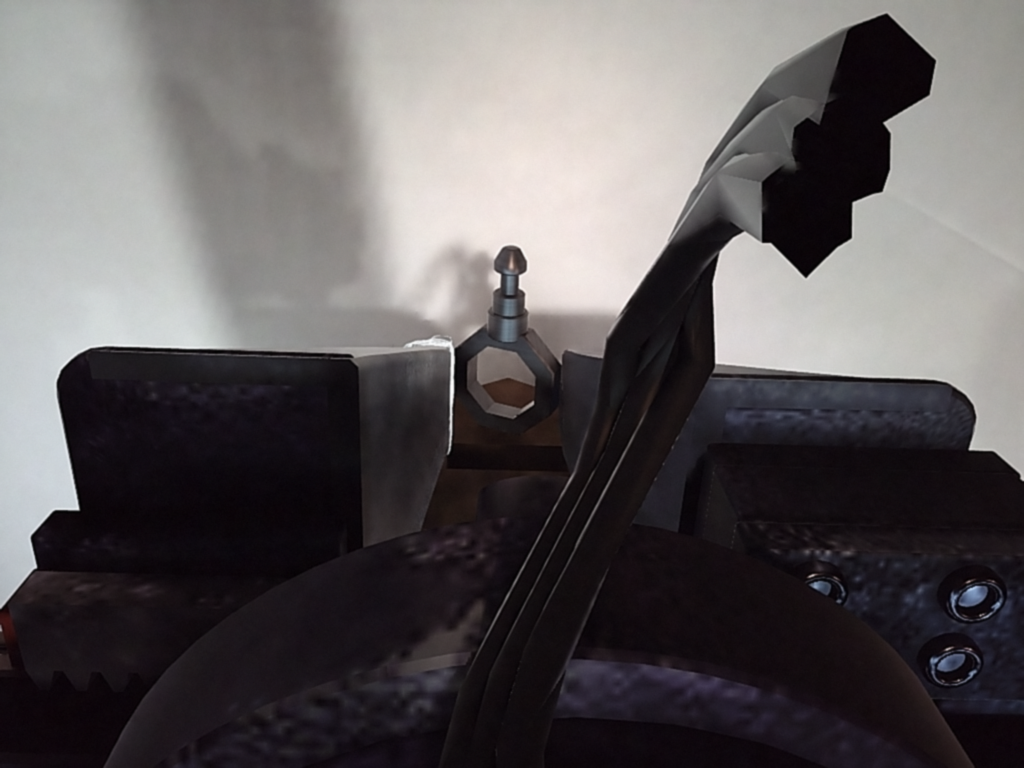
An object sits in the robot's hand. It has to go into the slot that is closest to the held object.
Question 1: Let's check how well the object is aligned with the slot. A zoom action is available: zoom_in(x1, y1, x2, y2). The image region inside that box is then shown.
zoom_in(310, 110, 710, 510)
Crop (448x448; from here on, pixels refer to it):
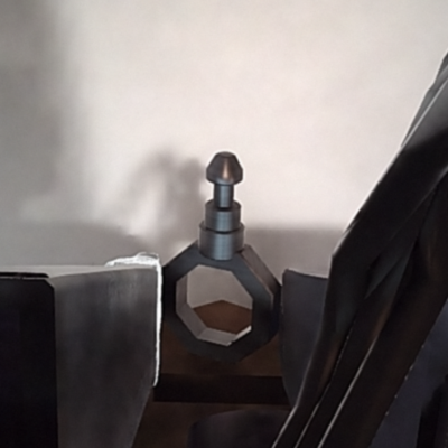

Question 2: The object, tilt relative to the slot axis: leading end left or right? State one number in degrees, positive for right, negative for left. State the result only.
0

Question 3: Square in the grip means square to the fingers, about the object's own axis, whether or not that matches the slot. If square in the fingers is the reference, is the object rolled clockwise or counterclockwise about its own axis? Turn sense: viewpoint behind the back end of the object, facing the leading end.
Clockwise

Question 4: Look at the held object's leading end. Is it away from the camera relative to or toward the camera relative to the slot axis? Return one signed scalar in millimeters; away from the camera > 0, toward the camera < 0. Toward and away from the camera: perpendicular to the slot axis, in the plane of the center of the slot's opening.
7.2

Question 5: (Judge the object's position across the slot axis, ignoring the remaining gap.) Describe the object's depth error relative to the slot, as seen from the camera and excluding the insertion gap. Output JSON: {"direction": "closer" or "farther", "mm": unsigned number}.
{"direction": "farther", "mm": 7.2}

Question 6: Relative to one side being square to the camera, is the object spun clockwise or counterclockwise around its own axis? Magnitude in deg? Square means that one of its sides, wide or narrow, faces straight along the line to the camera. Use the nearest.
Clockwise, 22°

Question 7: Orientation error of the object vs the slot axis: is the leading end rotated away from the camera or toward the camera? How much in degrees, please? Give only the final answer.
Toward, 6°

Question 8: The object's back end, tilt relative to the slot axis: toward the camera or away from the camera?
Away

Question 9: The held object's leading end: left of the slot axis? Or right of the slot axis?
Left

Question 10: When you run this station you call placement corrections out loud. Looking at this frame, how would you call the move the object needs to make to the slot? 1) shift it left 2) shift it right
2

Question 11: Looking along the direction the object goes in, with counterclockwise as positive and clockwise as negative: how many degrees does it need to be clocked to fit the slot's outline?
24°

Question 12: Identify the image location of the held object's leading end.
(216, 353)

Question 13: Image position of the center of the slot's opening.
(223, 388)

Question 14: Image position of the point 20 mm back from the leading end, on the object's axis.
(221, 249)

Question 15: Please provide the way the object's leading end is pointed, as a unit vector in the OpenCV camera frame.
[-0.05, 0.89, 0.45]

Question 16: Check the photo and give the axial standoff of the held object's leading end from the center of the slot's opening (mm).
2.1 mm

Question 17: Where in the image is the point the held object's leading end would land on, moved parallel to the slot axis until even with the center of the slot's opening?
(215, 363)

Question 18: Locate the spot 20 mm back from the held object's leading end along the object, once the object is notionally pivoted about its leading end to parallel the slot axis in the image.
(220, 255)
